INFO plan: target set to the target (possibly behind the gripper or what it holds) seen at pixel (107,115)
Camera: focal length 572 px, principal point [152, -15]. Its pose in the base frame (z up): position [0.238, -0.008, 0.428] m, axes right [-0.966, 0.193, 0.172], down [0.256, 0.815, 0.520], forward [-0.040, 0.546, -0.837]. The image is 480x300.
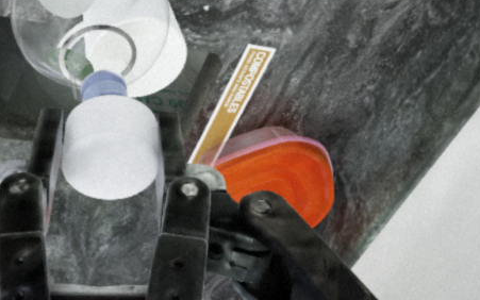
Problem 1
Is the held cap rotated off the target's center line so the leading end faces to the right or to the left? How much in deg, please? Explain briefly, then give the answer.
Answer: Leading end at [111, 128]
10 mm back along its center line: [111, 151]
If it were straight, that would be at [115, 150]
The difference has a component of 4.0 px to the left
At about 3.03 px/mm, that's 4.0 / 3.03 = 1.3 mm
Its tail end leans asin(1.3 / 10) = 7° that way, so its leading end points to the right
Answer: 7 degrees right

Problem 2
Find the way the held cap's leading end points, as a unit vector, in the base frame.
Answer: [-0.13, 0.02, -0.99]

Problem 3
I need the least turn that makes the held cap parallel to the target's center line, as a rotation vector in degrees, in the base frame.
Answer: [-1, -7, 0]

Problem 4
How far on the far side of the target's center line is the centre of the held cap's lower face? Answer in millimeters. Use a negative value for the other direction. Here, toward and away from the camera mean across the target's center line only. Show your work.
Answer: Leading end at [111, 128], target at [107, 115]
Gap along the axis ≈ 9.0 mm
Pushed straight on, it lands at [108, 110]
Its miss has a component of 4.6 px nearer to the camera
Scale that way ≈ 2.02 px/mm
Offset = 4.6 / 2.02 = 2.3 mm
Answer: -2.3

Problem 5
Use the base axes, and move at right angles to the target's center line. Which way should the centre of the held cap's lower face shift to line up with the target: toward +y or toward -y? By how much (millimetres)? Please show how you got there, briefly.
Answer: Move to the right ≈ -0.6 mm, along [-0.99, 0.13, 0.00]
Move further from the camera ≈ 2.3 mm, along [0.13, 0.99, 0.00]
y: -0.6 × 0.13 + 2.3 × 0.99 = 2.2 mm
Answer: 2.2 mm +y

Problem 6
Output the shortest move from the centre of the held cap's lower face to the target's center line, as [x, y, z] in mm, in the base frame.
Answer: [0.9, 2.2, 0.0]

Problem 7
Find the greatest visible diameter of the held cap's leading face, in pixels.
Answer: 92

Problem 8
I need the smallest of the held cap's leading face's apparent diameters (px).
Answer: 66

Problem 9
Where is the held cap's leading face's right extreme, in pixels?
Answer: [157, 125]

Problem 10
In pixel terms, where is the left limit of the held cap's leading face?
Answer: [65, 132]

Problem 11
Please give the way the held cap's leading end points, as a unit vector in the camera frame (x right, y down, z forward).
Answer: [-0.04, -0.53, 0.85]

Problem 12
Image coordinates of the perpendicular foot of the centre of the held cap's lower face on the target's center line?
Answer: [110, 133]
